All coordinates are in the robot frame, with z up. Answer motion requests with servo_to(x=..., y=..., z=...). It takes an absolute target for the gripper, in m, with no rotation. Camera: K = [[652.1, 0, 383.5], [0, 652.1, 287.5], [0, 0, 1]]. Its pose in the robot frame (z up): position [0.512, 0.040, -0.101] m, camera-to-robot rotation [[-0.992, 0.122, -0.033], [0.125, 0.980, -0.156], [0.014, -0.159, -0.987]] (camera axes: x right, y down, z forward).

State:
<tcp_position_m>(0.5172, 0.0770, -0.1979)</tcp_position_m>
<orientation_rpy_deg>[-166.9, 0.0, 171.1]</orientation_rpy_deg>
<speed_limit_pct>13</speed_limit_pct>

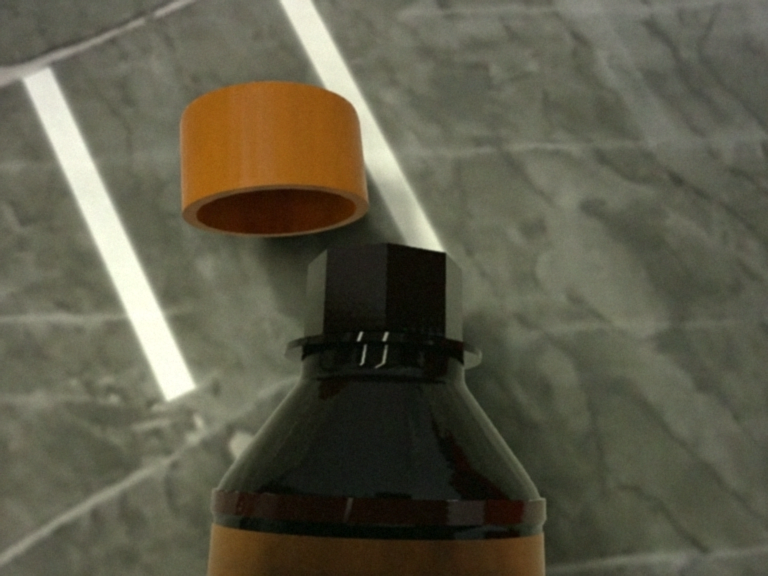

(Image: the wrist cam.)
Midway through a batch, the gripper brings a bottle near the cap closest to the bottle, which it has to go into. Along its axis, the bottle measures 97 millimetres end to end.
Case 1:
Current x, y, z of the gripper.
(0.5172, 0.0770, -0.1979)

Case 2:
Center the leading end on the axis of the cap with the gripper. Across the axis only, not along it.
servo_to(x=0.5329, y=0.0765, z=-0.1997)
